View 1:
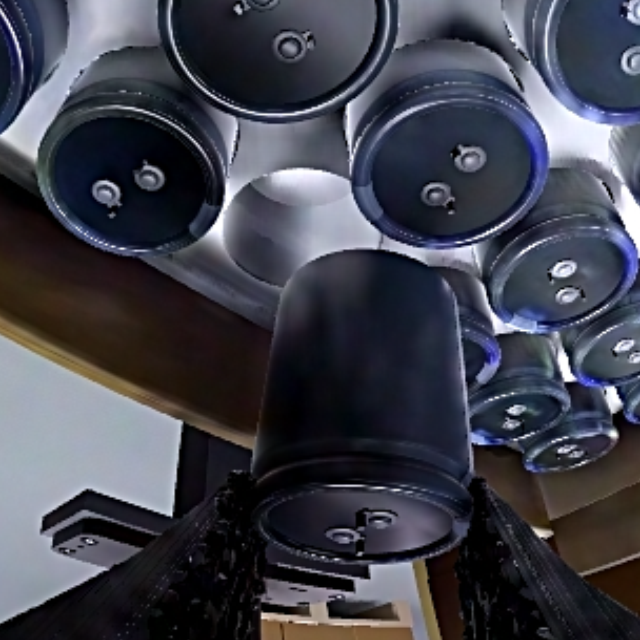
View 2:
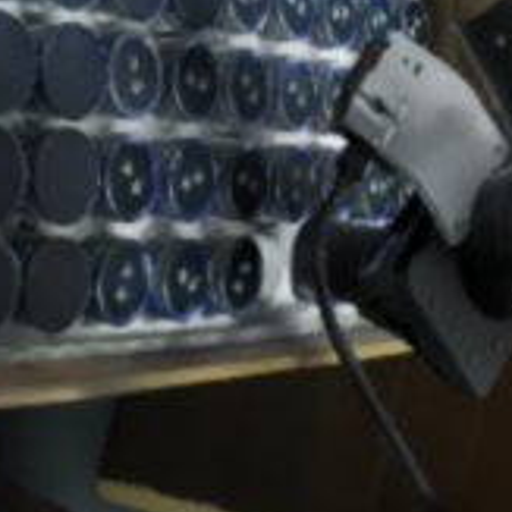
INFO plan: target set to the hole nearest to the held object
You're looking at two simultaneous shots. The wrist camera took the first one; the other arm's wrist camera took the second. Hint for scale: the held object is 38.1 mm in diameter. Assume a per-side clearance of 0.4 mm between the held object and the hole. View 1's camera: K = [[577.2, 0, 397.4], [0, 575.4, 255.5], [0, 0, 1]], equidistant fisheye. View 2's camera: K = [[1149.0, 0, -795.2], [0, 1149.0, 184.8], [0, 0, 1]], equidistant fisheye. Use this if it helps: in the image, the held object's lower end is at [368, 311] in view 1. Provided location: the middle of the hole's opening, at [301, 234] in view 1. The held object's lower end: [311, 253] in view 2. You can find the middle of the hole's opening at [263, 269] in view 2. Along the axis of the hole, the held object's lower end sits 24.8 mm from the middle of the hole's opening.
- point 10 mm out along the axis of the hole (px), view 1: [301, 264]
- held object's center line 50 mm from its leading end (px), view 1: [360, 532]
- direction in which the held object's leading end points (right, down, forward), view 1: [-0.01, -0.67, 0.75]
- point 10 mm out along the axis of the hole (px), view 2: [277, 272]
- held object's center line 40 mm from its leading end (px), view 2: [366, 265]
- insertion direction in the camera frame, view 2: [-0.01, -0.07, 1.00]
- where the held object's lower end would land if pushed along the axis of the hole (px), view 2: [276, 248]
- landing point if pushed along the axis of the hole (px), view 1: [362, 233]
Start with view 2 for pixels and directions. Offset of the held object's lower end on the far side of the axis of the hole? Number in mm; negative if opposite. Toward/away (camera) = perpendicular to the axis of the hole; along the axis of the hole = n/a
9.3
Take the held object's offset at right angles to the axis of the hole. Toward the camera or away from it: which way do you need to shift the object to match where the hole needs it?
Toward
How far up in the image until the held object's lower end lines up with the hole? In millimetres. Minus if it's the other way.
-11.5
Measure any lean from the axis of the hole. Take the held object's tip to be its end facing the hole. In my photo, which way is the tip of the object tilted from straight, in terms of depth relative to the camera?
Away from the camera
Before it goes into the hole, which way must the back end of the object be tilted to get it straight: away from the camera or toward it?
The back end must be tilted 5.9° away from the camera.
